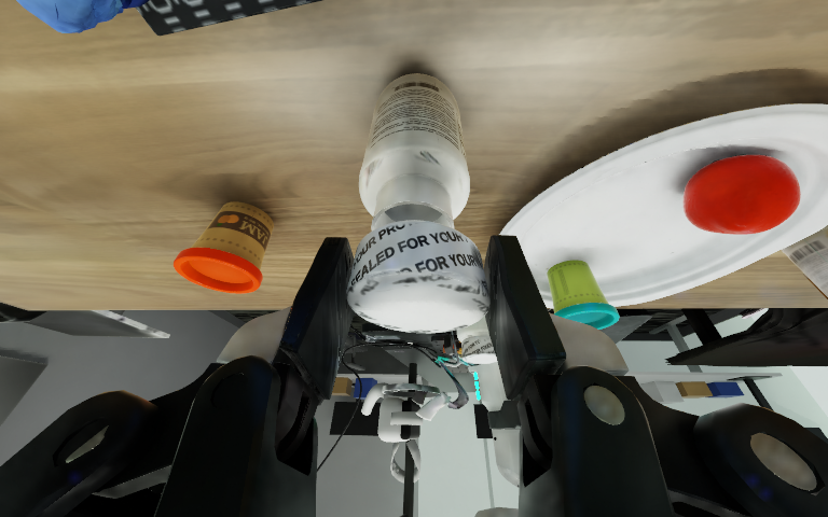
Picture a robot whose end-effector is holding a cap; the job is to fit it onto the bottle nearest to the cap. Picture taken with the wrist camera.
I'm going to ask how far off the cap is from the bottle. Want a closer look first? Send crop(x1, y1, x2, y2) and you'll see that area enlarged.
crop(290, 110, 530, 350)
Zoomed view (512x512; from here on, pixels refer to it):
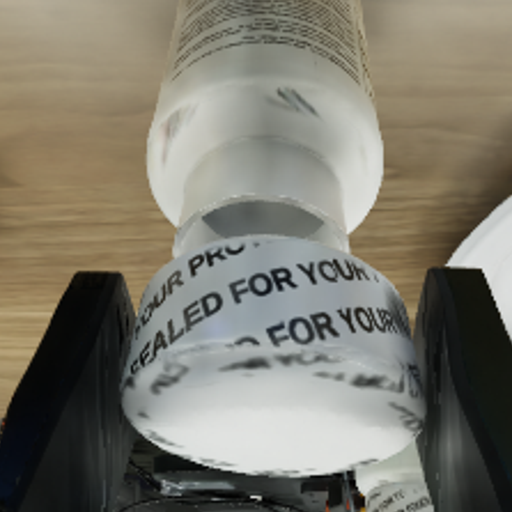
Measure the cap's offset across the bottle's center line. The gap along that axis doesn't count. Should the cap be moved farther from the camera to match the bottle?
Yes
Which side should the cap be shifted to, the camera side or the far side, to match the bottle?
The far side, 7.0 mm.
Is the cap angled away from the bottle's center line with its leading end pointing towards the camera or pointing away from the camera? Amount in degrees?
1.4° away
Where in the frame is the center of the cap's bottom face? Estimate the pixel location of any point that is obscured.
(273, 321)
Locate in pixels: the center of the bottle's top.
(261, 261)
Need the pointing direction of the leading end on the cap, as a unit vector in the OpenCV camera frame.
[0.04, -0.81, 0.59]
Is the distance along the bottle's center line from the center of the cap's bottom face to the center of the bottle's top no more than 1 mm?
no
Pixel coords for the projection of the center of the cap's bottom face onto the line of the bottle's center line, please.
(258, 345)
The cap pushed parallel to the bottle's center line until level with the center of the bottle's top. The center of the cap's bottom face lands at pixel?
(274, 233)
